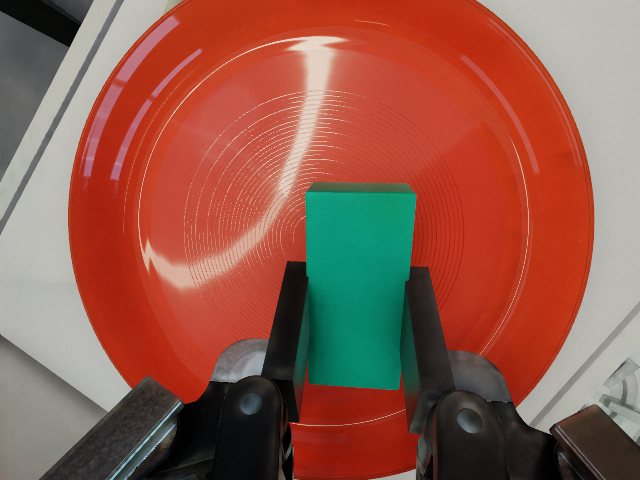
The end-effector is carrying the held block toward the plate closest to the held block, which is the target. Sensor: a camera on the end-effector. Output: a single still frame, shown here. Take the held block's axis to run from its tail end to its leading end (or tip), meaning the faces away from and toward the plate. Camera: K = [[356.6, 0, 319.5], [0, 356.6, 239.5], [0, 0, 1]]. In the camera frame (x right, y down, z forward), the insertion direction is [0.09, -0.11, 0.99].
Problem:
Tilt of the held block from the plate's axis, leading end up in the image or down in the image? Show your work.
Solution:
Leading end at x=356, y=277
10 mm back along its center line: x=356, y=292
If it were straight, that would be at x=356, y=285
The difference has a component of 7.4 px down in the image
At about 3.38 px/mm, that's 7.4 / 3.38 = 2.2 mm
Its tail end leans asin(2.2 / 10) = 13° that way, so its leading end points up in the image
=> Up

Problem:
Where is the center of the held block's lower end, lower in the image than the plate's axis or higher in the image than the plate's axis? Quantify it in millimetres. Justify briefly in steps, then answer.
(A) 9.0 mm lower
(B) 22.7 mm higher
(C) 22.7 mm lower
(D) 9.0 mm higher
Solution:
Leading end at x=356, y=277, plate at x=311, y=244
Gap along the axis ≈ 12.7 mm
Pushed straight in, it lands at x=356, y=270
Its miss has a component of 25.2 px down in the image
Scale that way ≈ 2.81 px/mm
Offset = 25.2 / 2.81 = 9.0 mm
=> A
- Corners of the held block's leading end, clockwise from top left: x=311, y=181, x=409, y=182, x=394, y=360, x=313, y=355
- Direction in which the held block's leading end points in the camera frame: [0.10, -0.33, 0.94]
